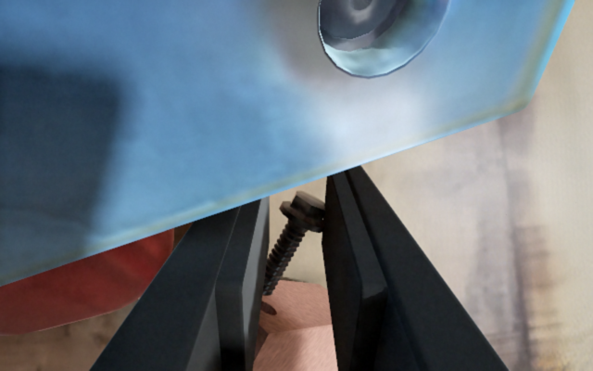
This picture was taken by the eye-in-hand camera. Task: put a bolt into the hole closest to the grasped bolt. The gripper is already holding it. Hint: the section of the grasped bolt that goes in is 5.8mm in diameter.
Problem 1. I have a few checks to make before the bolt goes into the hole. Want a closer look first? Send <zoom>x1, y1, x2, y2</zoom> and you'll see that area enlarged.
<zoom>190, 170, 350, 330</zoom>
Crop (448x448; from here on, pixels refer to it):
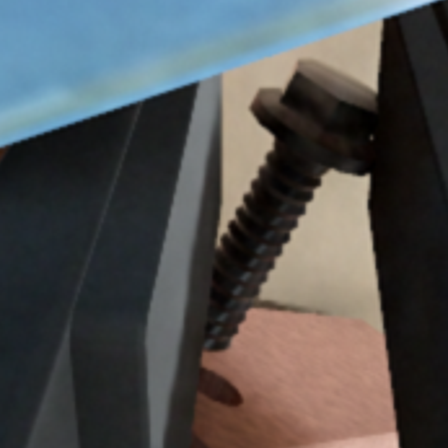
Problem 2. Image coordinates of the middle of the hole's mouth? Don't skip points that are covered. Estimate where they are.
(212, 384)
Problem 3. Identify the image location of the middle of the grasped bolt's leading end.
(201, 336)
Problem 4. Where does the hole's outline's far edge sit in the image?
(217, 373)
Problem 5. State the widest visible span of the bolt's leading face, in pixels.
61
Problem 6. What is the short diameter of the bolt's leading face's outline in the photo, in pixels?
32
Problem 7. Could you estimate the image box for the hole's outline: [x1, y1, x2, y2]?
[180, 363, 242, 406]
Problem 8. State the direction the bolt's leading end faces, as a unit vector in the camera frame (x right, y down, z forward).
[-0.46, 0.86, 0.19]
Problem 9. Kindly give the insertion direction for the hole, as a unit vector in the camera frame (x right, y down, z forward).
[-0.48, 0.88, -0.03]
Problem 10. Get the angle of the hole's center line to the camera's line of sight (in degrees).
71
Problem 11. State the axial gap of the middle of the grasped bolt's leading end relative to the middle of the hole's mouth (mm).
2.7
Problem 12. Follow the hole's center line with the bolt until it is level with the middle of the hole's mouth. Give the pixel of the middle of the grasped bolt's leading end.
(187, 362)
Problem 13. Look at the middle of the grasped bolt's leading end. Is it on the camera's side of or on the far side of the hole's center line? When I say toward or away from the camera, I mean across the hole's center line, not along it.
far side
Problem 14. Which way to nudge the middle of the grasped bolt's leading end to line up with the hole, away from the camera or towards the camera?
towards
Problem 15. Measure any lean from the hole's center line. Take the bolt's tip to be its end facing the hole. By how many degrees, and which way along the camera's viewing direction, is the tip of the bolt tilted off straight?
13° away from the camera
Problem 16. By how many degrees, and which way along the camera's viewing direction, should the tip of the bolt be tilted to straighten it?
13° toward the camera
